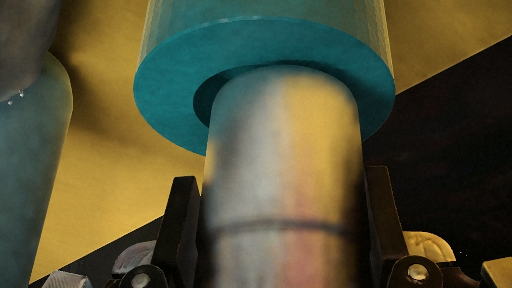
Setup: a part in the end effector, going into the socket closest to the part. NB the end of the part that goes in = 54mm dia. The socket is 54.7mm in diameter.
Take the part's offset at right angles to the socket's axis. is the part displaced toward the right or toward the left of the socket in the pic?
toward the right
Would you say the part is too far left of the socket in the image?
No
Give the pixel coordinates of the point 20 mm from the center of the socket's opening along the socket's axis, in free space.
(262, 154)
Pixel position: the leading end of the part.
(284, 103)
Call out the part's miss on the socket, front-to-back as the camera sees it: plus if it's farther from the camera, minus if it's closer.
-7.2 mm
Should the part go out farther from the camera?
Yes
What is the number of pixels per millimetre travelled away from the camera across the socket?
1.4
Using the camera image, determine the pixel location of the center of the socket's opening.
(263, 109)
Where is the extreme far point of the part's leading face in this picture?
(282, 137)
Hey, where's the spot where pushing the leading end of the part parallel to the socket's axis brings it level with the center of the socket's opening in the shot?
(284, 98)
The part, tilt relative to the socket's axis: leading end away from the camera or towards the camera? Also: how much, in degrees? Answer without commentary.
0 deg
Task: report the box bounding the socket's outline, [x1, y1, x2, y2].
[192, 64, 334, 143]
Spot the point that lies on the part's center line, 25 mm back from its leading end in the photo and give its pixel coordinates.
(283, 163)
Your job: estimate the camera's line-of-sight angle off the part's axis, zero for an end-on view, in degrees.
55
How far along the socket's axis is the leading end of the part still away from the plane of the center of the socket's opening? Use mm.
2.3 mm
